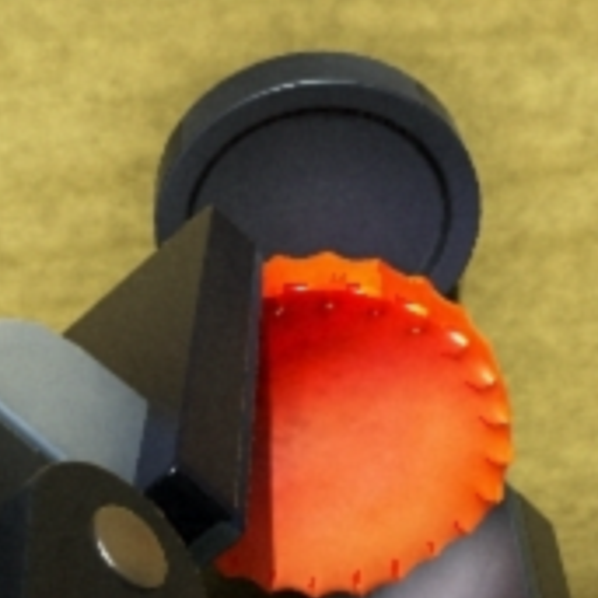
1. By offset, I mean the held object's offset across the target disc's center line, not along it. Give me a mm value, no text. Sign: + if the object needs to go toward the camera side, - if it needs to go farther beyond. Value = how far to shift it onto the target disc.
6.0
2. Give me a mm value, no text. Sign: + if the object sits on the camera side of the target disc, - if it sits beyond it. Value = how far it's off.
-6.0
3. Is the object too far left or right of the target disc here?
left
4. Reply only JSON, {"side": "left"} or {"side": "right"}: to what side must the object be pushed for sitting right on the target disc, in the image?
{"side": "right"}
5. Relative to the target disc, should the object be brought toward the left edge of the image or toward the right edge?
It should be brought toward the right edge.
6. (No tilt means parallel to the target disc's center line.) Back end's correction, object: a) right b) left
a
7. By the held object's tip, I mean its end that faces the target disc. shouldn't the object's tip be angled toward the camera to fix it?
yes
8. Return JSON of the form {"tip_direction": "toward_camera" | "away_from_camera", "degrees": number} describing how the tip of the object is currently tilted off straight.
{"tip_direction": "away_from_camera", "degrees": 8}
